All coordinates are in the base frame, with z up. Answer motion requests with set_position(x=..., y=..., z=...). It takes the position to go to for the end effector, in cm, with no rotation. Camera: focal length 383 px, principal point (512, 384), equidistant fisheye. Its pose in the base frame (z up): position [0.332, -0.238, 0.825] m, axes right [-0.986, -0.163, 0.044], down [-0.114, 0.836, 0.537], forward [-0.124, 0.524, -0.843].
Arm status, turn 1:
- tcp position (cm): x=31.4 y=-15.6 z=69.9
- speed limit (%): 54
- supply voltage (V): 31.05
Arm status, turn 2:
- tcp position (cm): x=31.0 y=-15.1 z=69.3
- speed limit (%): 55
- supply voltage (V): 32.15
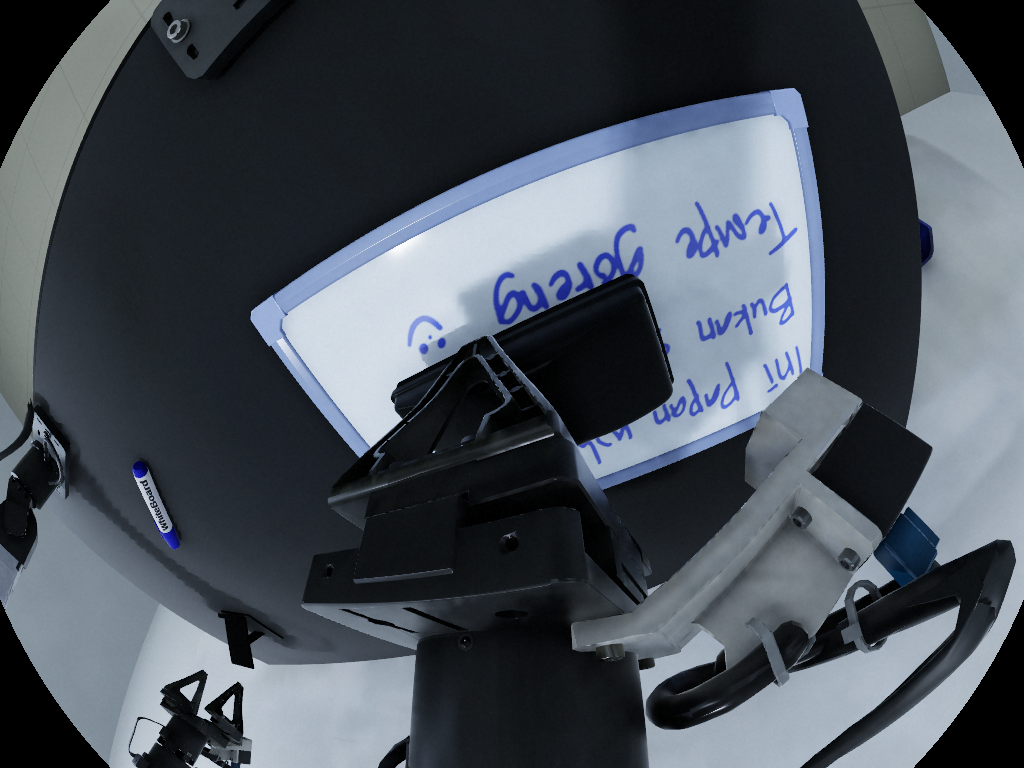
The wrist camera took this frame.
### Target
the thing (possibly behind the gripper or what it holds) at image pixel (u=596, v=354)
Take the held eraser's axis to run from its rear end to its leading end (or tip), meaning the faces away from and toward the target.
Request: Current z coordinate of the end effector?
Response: 69.3
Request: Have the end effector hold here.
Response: set_position(x=31.0, y=-15.1, z=69.3)
